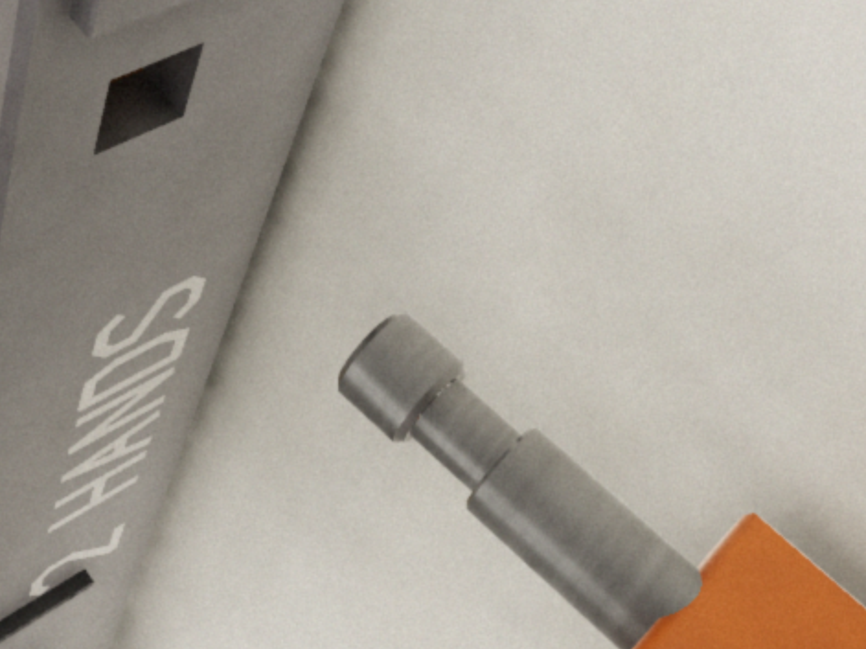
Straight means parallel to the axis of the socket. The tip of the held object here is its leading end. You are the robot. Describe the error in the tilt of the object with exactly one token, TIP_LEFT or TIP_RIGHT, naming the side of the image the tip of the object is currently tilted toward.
TIP_LEFT
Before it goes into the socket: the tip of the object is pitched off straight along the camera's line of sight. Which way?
Toward the lens
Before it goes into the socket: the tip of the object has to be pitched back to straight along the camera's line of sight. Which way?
Away from the lens
